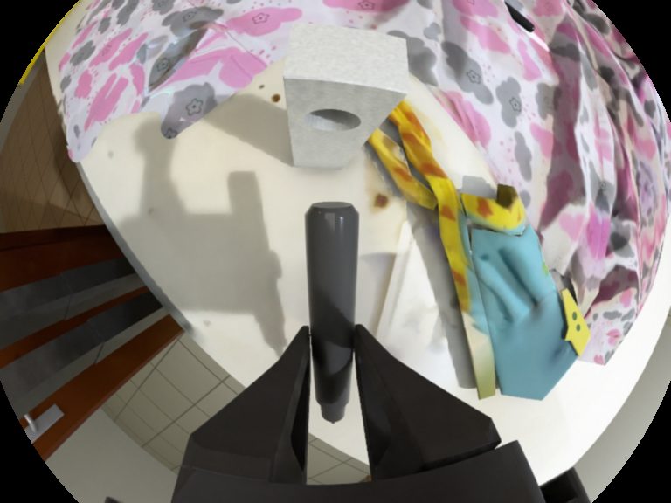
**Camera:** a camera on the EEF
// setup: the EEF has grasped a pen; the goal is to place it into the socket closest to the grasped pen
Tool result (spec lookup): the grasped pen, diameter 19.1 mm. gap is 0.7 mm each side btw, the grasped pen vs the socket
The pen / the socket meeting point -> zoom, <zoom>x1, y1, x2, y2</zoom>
<zoom>190, 40, 560, 410</zoom>
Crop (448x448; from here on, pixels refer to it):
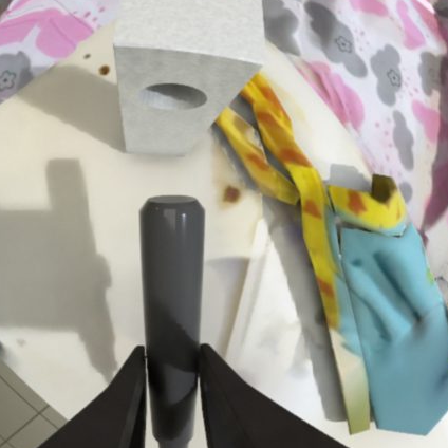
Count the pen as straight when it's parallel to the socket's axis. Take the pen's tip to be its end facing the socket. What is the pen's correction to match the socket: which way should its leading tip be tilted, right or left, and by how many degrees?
Right, 3 degrees
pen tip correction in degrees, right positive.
3
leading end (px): [172, 198]
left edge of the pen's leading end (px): [143, 198]
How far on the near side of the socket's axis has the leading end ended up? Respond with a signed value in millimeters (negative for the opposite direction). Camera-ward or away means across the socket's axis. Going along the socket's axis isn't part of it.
-0.4
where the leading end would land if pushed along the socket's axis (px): [177, 98]
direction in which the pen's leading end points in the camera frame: [0.00, -0.94, -0.35]
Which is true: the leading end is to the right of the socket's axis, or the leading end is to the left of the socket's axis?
right
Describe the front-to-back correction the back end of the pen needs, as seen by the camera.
Leaning toward the camera
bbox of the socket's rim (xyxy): [137, 83, 207, 109]
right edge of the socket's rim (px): [207, 100]
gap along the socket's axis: 30.7 mm
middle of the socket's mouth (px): [172, 98]
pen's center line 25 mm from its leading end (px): [172, 278]
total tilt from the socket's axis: 14 degrees
